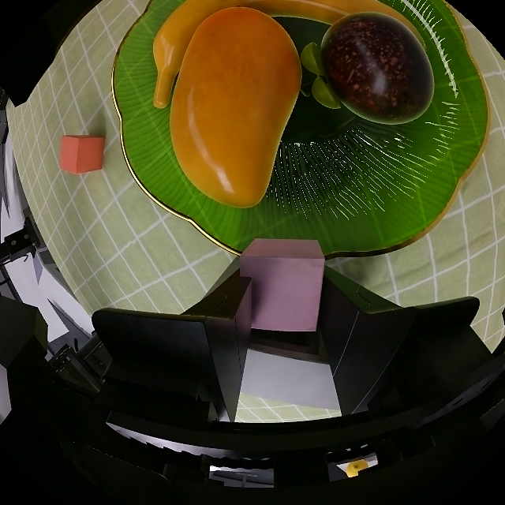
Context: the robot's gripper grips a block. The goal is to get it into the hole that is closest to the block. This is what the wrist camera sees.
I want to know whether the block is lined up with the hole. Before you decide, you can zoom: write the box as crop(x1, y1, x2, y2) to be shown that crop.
crop(200, 210, 380, 390)
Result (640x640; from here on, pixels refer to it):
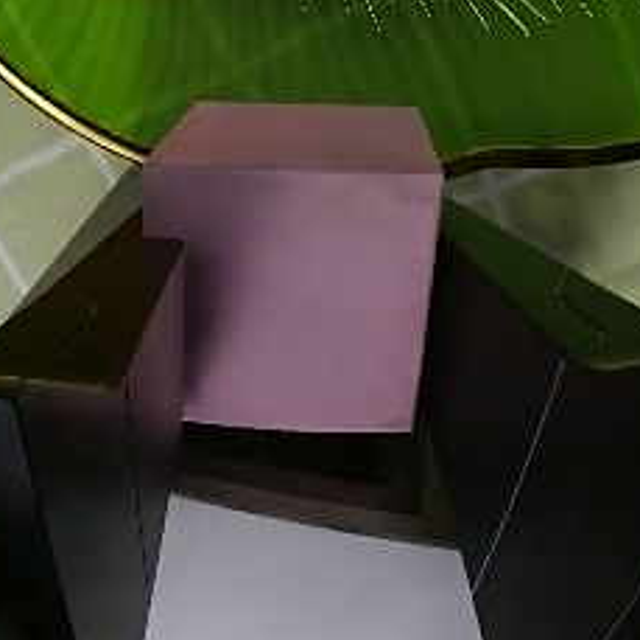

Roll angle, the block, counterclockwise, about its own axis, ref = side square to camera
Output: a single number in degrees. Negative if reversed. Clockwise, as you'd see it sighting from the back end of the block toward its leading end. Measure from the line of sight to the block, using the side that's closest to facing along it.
-5

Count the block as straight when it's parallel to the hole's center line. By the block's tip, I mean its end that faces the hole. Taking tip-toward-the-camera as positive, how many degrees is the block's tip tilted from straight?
8 degrees

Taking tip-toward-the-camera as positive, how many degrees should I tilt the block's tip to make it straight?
-8 degrees

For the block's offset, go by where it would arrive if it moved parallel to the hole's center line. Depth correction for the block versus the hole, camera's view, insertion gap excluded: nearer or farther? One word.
farther

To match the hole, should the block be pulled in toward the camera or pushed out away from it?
Pushed out

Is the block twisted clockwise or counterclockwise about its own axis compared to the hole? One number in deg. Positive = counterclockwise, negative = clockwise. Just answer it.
3

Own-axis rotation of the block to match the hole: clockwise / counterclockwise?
Clockwise

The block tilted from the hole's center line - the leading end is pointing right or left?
Right

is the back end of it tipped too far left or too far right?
left

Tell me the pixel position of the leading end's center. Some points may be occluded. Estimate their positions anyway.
(292, 362)

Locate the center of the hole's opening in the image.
(287, 380)

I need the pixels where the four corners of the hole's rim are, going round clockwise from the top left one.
(204, 294), (403, 332), (392, 489), (139, 435)

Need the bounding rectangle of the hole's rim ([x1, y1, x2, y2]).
[139, 294, 403, 489]

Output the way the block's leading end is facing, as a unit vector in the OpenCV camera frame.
[0.03, 0.96, 0.26]

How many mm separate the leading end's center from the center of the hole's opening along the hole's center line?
6.2 mm

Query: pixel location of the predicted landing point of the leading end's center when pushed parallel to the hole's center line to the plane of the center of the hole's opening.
(286, 394)
